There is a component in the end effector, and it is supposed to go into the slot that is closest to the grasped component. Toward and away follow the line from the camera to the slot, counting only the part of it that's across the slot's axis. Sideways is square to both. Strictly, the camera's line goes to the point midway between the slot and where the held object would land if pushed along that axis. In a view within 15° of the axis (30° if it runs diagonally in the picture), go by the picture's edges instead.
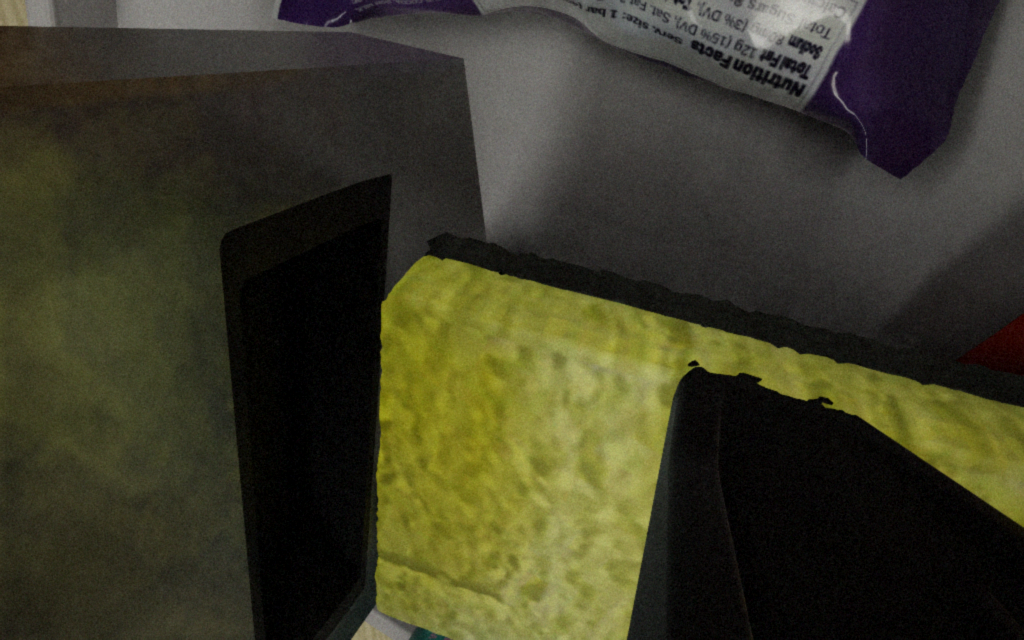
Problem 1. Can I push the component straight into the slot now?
No. Tilt the component's rear end 6° toward the bottom of the picture and 5° to the near side, pivoting on its leading end. Turn it 4° clockwise, as seen from its rear end. Shift the component 9.9 mm toward the bottom of the picture and 8.3 mm to the near side. Then slide it straight in.
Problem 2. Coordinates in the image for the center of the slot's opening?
[320, 479]
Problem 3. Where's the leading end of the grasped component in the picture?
[393, 440]
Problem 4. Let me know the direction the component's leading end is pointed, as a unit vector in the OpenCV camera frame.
[-0.95, -0.26, 0.15]
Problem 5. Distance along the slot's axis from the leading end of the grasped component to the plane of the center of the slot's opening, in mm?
4.5 mm
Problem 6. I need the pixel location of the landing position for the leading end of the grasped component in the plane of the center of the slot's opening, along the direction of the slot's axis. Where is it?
[370, 430]
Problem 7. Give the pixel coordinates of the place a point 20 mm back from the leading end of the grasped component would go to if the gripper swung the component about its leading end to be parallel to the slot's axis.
[502, 488]
